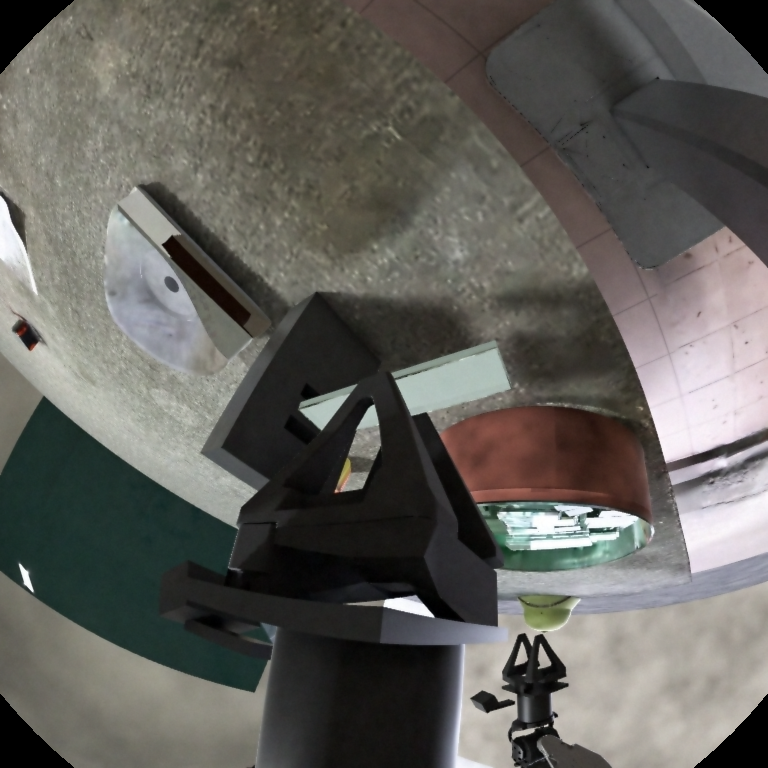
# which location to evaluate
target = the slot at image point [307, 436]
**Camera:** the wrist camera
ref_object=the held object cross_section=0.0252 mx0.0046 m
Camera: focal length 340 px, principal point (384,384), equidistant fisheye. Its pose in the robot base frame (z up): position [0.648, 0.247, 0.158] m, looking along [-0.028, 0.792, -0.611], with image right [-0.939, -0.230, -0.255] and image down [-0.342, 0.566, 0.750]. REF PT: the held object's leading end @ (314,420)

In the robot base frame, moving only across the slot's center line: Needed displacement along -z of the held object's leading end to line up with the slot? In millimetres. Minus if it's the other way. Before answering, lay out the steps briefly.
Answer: Move toward the bottom of the picture ≈ 7.3 mm, along [-0.56, 0.43, 0.71]
Move to the far side ≈ -2.5 mm, along [-0.56, 0.43, -0.70]
z: 7.3 × 0.71 + -2.5 × -0.7 = 6.9 mm
Final answer: -6.9

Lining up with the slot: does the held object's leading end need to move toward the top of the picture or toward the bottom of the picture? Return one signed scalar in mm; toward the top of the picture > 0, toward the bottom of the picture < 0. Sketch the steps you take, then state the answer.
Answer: Leading end at (314,420), slot at (307,436)
Gap along the axis ≈ 5.7 mm
Pushed straight in, it lands at (307,422)
Its miss has a component of 14.0 px toward the top of the picture
Scale that way ≈ 1.93 px/mm
Offset = 14.0 / 1.93 = 7.3 mm
Final answer: -7.3

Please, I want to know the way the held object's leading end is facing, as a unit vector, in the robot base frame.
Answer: [0.71, 0.68, 0.17]

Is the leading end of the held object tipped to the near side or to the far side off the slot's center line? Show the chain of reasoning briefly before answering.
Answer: If it were straight, the held object would be seen about 40° from end-on
It's seen about 53° from end-on
Its back end leans 53 - 40 = 13° to the far side, so its leading end points to the near side
Final answer: near side

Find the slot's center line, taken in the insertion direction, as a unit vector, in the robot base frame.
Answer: [0.61, 0.79, 0.00]

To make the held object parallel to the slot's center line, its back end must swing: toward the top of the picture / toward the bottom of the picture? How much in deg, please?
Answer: down, 1°

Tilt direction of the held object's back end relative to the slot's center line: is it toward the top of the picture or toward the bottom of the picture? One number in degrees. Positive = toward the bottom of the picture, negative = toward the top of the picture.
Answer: -1

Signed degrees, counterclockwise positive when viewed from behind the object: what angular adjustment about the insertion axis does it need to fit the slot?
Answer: -2

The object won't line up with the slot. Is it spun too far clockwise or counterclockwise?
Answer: It's spun 2° too far counterclockwise.

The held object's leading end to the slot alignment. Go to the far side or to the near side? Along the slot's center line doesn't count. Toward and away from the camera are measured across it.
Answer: near side

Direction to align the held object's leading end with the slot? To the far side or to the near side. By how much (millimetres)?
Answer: near side, 2.5 mm

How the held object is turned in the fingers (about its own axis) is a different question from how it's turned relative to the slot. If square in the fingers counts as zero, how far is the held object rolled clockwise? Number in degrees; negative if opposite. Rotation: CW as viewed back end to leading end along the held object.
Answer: -1
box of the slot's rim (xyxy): [283, 413, 329, 457]
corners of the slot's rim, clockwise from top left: (290,413), (329,444), (324,457), (283,427)
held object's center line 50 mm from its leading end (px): (402,395)
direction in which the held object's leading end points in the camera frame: [-0.87, 0.27, 0.41]
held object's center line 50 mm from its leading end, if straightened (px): (390,400)
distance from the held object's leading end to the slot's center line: 7.7 mm
